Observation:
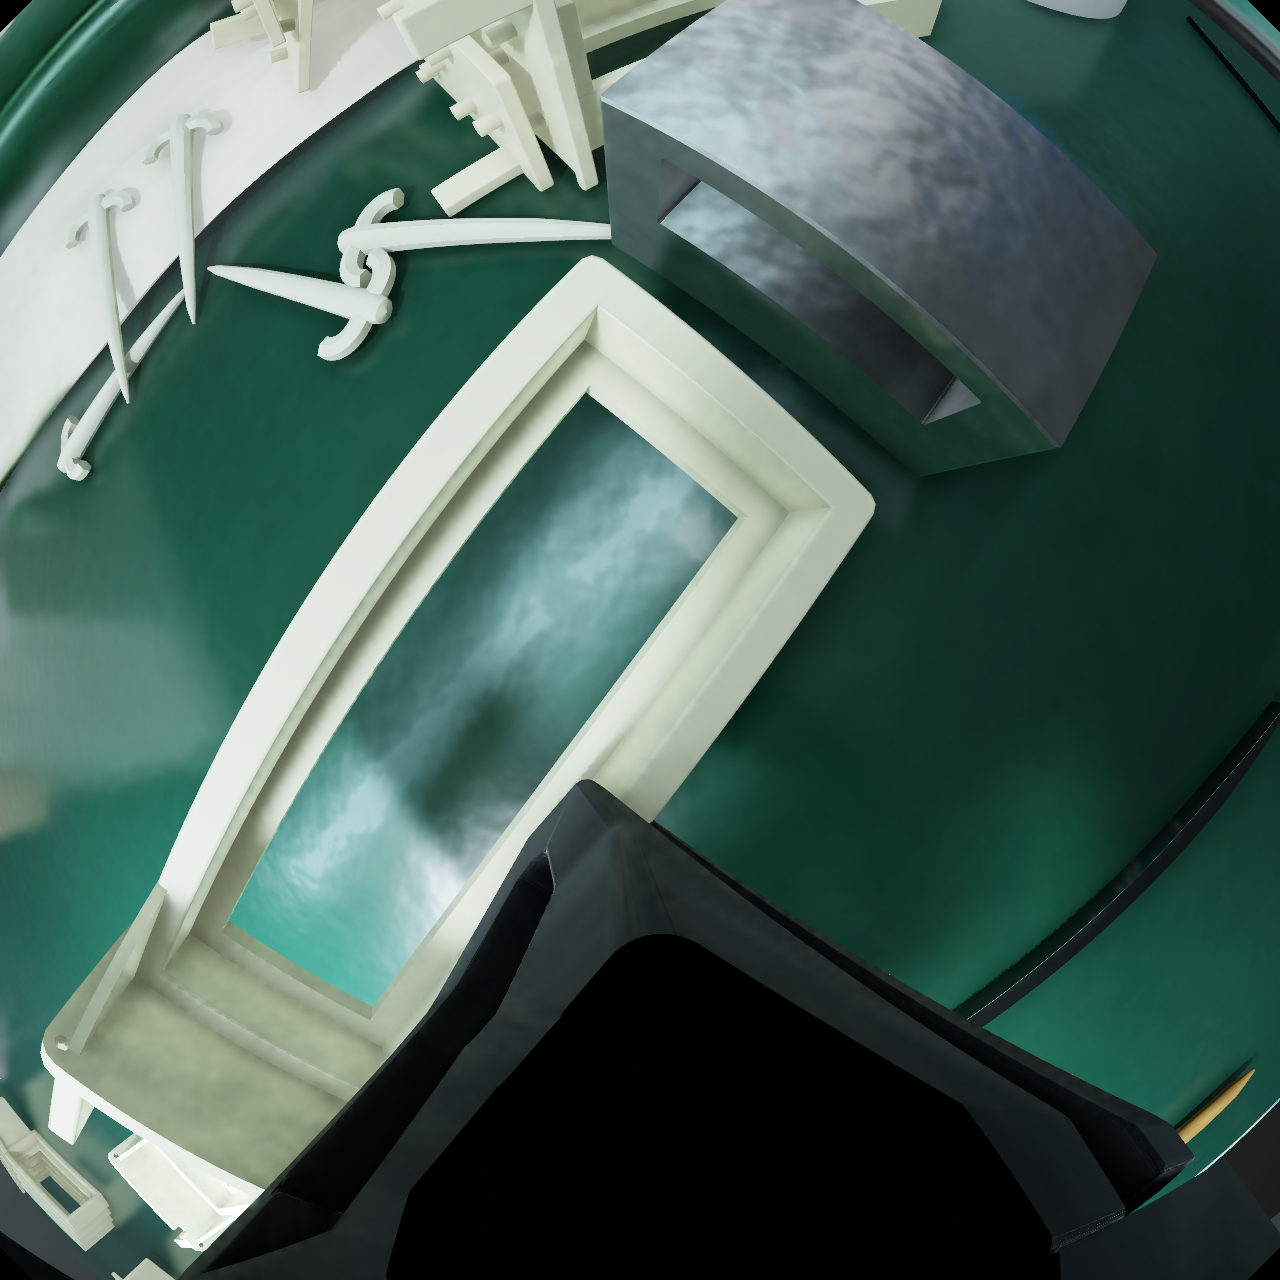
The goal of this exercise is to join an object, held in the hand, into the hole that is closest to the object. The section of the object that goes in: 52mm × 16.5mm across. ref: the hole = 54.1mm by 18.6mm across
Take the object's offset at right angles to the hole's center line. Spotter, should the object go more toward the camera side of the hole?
Yes

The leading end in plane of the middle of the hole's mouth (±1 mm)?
no

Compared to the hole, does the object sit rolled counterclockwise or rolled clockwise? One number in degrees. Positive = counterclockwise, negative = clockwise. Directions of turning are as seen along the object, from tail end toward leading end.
-9
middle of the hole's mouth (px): [810, 294]
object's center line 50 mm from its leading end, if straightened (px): [513, 667]
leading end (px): [725, 389]
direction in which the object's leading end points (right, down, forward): [0.60, -0.80, 0.03]

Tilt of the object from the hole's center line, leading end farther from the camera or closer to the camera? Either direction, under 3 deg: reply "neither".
farther

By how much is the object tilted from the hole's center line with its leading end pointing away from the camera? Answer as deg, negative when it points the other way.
8
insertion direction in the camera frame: [0.61, -0.79, -0.12]
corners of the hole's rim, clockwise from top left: [661, 157], [982, 402], [923, 425], [657, 221]
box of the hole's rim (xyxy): [657, 157, 982, 425]
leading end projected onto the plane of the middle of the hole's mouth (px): [799, 298]
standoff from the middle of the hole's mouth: 19 mm
